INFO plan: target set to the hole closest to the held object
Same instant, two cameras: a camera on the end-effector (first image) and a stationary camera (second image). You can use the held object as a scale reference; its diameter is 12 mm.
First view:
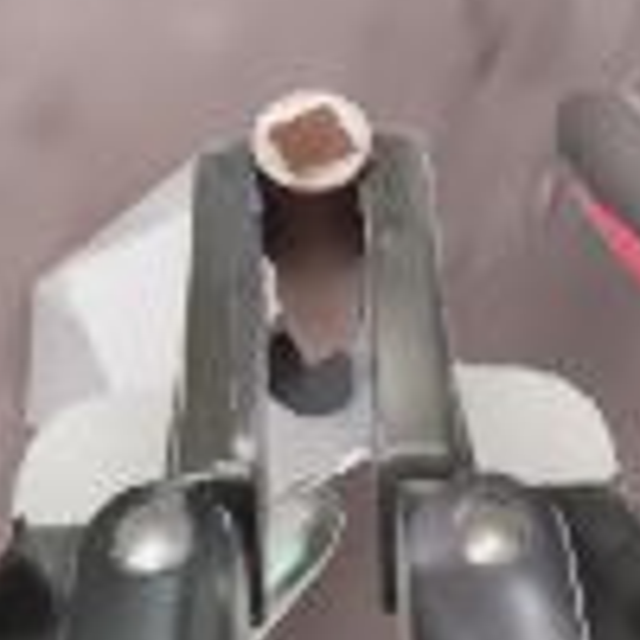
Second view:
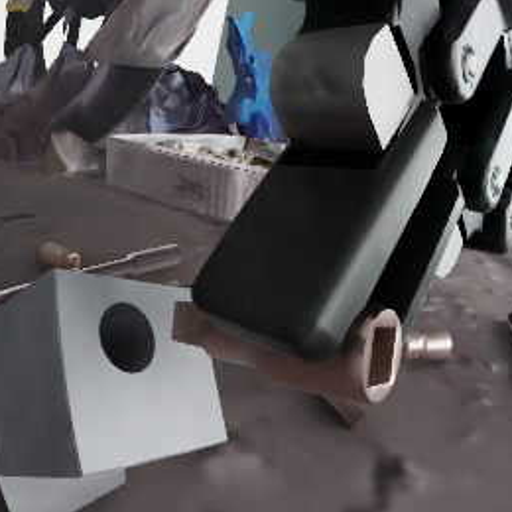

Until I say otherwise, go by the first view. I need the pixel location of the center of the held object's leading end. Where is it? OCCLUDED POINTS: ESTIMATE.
[320, 331]
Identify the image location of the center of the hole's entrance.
[315, 357]
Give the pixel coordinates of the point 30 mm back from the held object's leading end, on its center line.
[312, 164]
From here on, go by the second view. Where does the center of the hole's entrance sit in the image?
[128, 337]
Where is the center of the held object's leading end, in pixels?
[186, 321]
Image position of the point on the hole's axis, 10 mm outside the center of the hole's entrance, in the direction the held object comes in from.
[164, 323]
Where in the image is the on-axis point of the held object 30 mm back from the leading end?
[353, 351]
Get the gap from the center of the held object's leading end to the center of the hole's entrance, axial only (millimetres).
14.9 mm
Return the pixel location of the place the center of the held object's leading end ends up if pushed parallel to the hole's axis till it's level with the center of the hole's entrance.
[129, 341]
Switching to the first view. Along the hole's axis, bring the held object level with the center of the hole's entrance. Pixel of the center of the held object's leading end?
[311, 351]
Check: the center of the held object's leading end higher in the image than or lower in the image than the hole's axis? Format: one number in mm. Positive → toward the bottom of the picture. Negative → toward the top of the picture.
-0.6
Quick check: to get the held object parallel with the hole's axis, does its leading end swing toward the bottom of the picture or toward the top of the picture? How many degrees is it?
Up, 22 degrees
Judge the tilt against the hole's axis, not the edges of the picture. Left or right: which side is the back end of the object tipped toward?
Left
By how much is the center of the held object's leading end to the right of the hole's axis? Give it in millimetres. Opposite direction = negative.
-0.5
